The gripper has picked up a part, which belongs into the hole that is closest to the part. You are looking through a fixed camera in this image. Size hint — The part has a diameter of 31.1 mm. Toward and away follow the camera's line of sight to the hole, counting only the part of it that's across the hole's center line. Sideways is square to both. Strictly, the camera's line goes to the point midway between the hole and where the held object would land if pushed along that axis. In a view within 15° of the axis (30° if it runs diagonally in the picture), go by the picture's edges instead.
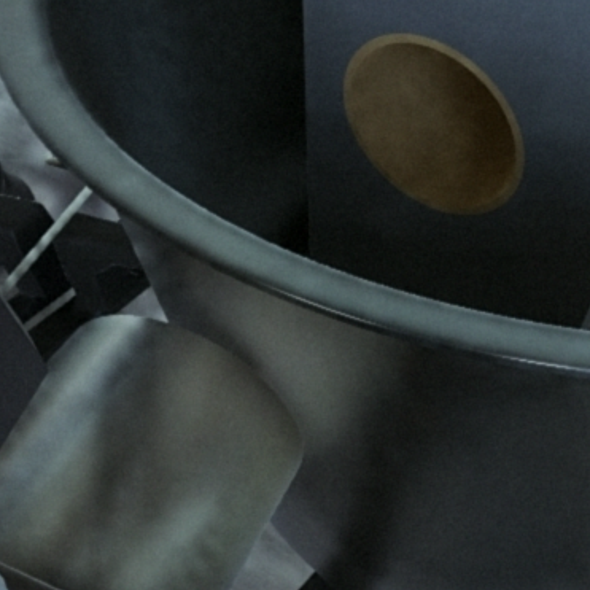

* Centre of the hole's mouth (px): (430, 131)
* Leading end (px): (187, 407)
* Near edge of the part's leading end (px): (234, 354)
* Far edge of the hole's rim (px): (390, 175)
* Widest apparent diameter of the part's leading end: 261 px
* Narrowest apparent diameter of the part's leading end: 127 px
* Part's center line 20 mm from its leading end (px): (84, 548)
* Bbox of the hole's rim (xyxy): [350, 42, 515, 208]
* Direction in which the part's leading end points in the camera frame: [0.27, -0.65, 0.71]
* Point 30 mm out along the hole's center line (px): (332, 236)
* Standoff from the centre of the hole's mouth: 65 mm
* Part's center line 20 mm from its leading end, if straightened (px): (62, 543)
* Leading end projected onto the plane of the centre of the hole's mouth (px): (442, 130)
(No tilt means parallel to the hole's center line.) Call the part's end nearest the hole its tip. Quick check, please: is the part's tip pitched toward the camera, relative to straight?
No
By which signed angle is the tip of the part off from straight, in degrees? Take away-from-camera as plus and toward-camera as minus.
+10°
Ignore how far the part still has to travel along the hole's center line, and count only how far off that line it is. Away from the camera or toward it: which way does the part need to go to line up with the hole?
away
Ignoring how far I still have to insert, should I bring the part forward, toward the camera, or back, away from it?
I should bring it back.
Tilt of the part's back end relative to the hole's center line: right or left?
Right
